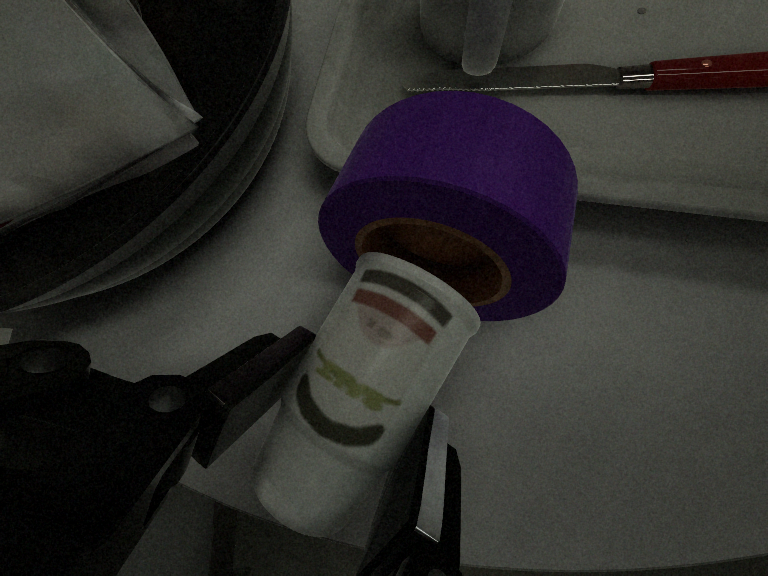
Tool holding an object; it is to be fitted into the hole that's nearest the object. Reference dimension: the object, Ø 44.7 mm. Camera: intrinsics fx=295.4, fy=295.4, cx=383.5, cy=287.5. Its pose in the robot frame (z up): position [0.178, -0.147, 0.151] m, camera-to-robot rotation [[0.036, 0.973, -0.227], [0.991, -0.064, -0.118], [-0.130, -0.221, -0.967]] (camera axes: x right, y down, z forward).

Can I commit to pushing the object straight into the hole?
Not yet. Swing the object's rear end 11 deg to the right and 7 deg nearer to the camera, pivoting on its leading end. Then guide it straight in.

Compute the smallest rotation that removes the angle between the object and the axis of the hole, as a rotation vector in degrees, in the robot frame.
[-4, -5, 11]

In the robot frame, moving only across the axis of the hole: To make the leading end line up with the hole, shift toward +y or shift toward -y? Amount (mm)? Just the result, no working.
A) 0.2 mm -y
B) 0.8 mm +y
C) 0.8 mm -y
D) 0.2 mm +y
B

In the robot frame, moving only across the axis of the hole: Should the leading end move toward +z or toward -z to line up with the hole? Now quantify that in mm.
0.4 mm +z

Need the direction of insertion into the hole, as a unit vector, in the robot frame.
[-0.91, 0.35, -0.21]

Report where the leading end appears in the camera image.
[417, 291]

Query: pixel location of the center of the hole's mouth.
[427, 270]

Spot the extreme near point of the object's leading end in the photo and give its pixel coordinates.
[423, 267]

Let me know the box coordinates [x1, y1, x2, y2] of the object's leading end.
[360, 250, 481, 327]

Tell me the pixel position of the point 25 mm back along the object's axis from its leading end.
[378, 357]

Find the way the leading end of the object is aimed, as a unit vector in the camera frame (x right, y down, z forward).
[0.52, -0.83, 0.23]

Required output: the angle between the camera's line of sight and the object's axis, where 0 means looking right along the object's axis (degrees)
74

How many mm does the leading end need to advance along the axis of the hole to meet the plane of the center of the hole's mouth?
8.5 mm

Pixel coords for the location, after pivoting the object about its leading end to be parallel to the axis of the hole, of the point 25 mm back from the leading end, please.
[392, 363]

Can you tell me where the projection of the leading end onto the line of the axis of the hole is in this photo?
[420, 291]

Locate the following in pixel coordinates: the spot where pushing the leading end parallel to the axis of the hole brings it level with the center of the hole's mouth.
[425, 270]

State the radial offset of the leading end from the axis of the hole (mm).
0.9
